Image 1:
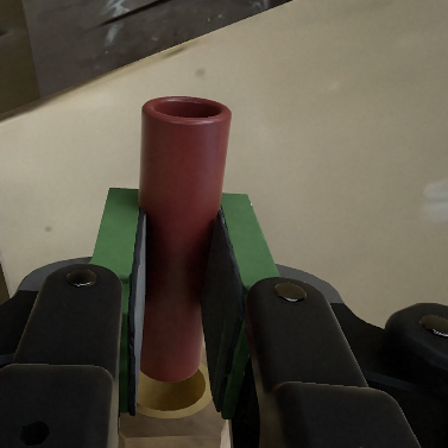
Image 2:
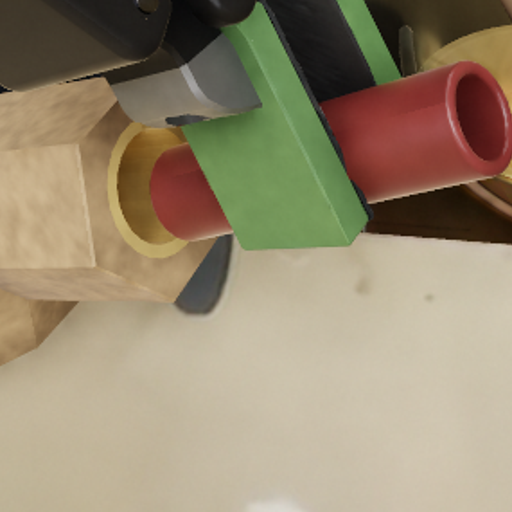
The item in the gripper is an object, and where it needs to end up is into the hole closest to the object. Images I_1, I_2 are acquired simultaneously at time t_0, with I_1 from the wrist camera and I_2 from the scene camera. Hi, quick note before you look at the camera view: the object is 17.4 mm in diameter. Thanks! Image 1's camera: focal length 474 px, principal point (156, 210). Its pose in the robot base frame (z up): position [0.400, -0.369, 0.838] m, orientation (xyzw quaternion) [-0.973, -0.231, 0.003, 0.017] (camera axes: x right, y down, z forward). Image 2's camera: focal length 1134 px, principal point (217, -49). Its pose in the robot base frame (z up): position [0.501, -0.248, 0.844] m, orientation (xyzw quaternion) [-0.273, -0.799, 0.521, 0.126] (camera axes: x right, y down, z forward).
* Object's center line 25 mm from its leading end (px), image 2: (281, 168)

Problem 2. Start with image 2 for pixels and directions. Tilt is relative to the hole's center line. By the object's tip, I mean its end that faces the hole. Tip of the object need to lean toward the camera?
Yes

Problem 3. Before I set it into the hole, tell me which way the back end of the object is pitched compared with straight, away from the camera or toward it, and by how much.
Toward the camera by 4°
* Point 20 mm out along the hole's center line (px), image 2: (239, 179)
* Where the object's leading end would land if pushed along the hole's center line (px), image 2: (160, 194)
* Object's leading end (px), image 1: (167, 357)

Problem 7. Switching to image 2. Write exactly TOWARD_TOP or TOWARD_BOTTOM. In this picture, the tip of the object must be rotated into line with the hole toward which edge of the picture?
TOWARD_TOP

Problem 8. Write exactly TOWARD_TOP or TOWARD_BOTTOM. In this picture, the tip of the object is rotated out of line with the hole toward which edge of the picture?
TOWARD_BOTTOM
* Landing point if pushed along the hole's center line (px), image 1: (165, 375)
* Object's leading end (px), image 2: (183, 193)

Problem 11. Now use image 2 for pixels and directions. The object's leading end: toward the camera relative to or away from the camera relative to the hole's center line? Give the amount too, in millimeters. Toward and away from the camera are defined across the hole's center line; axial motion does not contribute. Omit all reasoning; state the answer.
0.5 mm away
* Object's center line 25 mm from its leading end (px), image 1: (173, 278)
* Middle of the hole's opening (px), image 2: (158, 185)

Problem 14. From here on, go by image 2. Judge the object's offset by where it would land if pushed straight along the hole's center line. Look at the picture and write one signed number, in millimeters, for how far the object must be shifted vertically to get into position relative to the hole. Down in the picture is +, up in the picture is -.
-1.8 mm

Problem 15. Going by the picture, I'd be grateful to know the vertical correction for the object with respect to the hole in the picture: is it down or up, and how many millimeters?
Up, 1.8 mm
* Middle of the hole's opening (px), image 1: (163, 380)
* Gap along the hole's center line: 5.7 mm

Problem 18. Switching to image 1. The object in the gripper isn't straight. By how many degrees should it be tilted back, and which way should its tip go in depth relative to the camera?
8°, tip toward the camera

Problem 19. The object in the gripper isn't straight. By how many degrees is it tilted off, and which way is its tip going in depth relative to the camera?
8°, tip away from the camera

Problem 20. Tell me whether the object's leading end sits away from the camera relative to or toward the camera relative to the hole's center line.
Away

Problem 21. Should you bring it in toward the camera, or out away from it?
In toward the camera
